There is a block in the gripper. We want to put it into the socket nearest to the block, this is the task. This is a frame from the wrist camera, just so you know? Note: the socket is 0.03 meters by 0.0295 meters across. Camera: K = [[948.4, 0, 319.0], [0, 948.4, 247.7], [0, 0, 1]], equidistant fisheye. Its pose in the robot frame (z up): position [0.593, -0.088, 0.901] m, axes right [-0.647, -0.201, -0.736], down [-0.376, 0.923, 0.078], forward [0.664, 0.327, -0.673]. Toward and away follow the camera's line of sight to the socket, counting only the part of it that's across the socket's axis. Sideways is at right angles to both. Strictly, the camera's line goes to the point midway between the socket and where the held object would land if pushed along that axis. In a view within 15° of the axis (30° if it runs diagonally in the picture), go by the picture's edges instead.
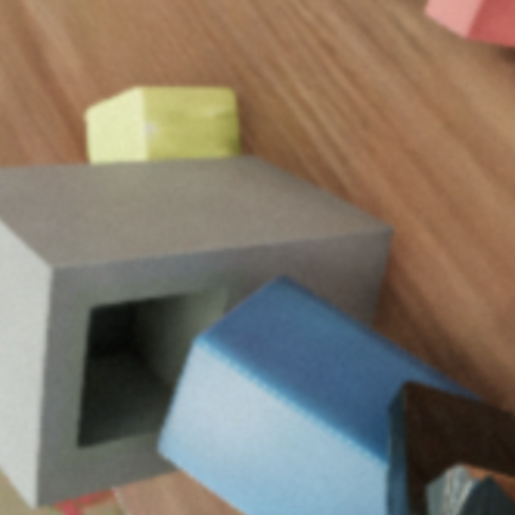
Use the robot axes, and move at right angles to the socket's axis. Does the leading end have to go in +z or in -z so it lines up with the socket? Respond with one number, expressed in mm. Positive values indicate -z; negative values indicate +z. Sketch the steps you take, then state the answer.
Move down in the image ≈ 8.9 mm, along [0.00, 0.76, 0.64]
Move away from the camera ≈ -0.1 mm, along [0.00, 0.64, -0.76]
z: 8.9 × 0.64 + -0.1 × -0.76 = 5.8 mm
Final answer: -5.8
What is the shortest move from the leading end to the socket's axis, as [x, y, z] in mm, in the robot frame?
[0.0, 6.7, 5.8]
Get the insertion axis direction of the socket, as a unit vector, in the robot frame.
[1.00, 0.00, 0.00]
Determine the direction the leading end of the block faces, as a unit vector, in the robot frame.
[0.89, -0.23, 0.40]
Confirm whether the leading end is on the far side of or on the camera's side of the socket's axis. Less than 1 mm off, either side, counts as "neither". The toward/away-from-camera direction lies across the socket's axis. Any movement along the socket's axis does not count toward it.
neither
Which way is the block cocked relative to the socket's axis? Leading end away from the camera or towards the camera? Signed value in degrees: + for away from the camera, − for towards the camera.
-27
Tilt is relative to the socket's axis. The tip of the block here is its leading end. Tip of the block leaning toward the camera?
Yes
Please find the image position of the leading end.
(217,359)
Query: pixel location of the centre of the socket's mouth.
(152,367)
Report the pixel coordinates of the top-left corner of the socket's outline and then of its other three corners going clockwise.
(89,306), (228,286), (206,418), (76,449)
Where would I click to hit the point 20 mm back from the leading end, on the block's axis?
(309,421)
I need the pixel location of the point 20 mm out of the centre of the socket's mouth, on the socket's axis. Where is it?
(213,421)
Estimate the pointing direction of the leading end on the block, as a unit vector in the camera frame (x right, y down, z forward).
[-0.82, -0.51, 0.25]
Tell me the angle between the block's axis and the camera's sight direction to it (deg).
74
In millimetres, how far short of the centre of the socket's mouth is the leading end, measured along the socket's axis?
11.3 mm
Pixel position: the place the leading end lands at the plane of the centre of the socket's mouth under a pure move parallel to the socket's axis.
(183,331)
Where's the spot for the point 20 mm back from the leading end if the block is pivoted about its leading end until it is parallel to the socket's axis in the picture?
(287,414)
